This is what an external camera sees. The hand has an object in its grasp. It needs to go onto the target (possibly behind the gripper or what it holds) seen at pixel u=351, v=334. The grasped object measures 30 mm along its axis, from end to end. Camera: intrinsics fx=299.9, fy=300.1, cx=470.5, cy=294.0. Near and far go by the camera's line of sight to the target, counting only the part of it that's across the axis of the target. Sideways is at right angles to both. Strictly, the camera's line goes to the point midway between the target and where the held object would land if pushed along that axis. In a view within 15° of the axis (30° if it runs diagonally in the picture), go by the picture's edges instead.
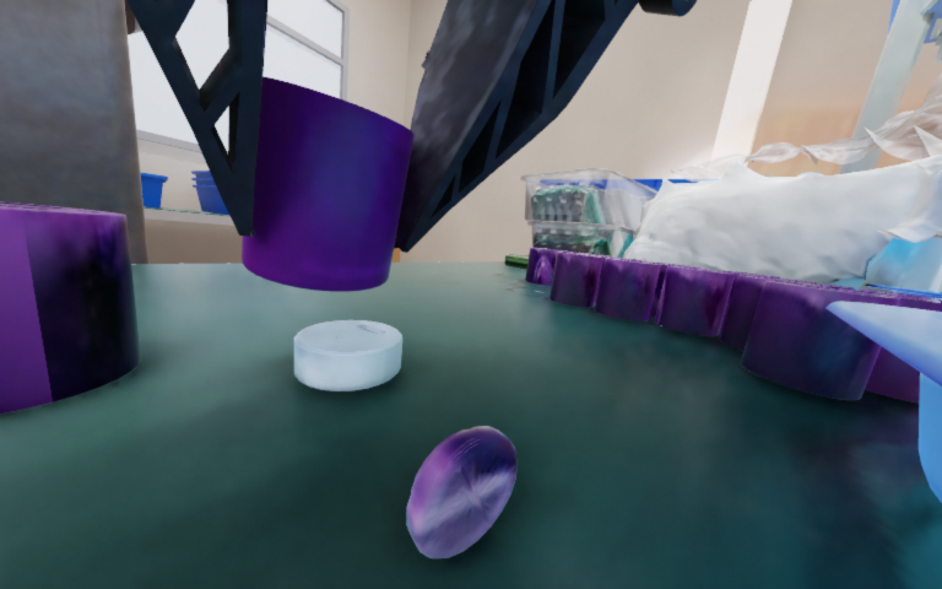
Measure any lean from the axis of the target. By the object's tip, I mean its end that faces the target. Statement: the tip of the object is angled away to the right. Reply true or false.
false
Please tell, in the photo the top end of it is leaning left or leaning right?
right
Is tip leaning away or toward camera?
away
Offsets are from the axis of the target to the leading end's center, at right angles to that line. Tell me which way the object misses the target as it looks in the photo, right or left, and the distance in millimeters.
Left, 6.3 millimeters
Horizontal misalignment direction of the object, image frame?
left
